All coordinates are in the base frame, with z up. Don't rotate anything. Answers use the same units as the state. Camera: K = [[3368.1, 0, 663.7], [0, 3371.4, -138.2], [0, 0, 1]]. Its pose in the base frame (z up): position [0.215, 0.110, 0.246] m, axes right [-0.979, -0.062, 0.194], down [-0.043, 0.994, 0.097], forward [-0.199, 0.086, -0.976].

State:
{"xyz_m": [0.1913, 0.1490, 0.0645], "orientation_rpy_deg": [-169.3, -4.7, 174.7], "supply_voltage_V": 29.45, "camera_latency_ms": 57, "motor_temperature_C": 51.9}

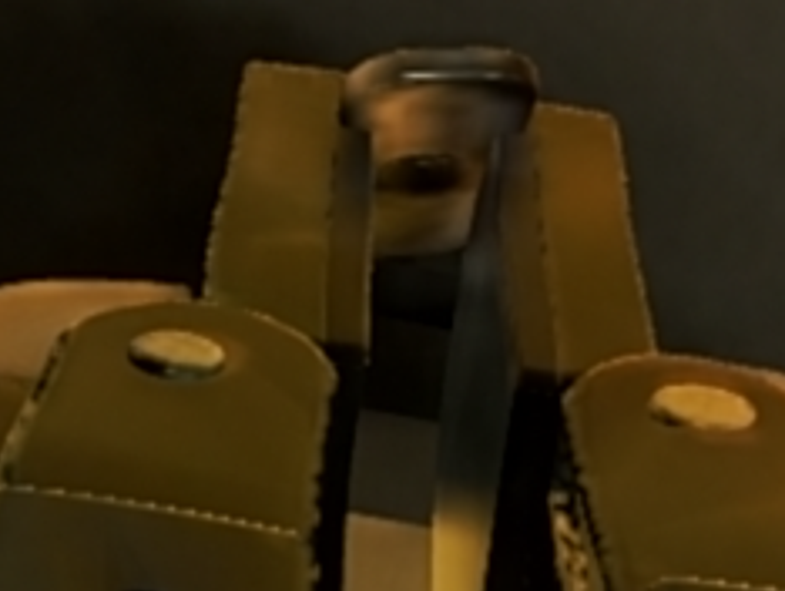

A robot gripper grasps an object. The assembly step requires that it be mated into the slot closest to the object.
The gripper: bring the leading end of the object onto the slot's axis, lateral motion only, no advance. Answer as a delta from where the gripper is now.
[-0.0026, 0.0007, 0.0004]
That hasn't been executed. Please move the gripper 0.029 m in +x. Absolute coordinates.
[0.2203, 0.1490, 0.0645]
